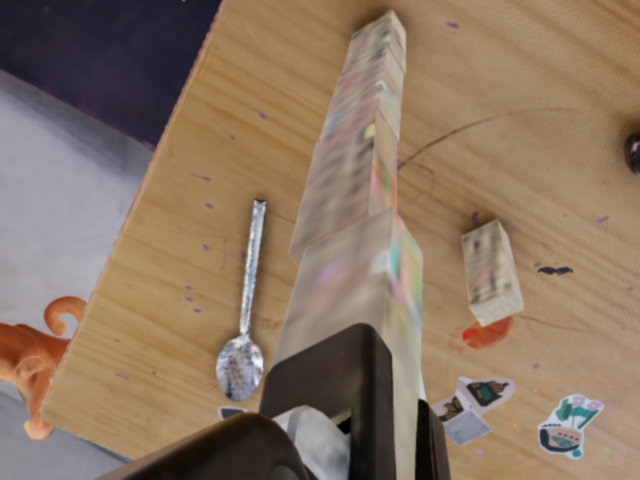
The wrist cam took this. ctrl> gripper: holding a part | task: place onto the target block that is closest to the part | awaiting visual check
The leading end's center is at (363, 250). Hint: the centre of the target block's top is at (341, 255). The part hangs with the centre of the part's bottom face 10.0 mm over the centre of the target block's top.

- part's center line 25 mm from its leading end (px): (354, 313)
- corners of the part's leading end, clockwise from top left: (304, 248), (392, 204), (423, 253), (336, 292)
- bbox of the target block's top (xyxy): [286, 212, 397, 295]
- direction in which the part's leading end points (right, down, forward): [0.13, -0.52, 0.85]
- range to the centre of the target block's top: 17.9 cm
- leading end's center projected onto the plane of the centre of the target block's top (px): (365, 229)
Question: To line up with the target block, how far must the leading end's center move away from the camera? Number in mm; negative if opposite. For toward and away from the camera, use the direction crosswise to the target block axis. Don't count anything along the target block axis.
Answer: 8.8
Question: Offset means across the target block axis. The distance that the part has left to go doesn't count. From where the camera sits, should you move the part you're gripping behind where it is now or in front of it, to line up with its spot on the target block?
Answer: Behind
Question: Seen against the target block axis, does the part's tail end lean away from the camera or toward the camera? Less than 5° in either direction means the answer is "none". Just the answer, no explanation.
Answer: none
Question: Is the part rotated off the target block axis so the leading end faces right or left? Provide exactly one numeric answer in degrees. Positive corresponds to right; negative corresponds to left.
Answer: 1
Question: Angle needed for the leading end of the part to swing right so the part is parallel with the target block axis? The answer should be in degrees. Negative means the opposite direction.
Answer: -1
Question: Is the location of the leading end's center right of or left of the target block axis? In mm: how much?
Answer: 5.3 mm right
